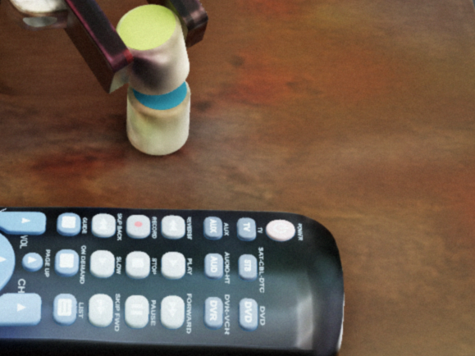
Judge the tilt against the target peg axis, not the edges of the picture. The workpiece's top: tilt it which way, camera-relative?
Away from the camera.
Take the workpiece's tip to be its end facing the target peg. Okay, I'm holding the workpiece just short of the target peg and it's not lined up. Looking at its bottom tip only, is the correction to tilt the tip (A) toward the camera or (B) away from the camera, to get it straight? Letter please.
A
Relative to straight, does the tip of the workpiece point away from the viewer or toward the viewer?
away
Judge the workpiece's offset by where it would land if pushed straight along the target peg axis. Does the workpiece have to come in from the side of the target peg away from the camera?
Yes
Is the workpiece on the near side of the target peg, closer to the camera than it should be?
No
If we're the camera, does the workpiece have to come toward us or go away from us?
toward us
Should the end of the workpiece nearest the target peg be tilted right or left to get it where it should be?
left
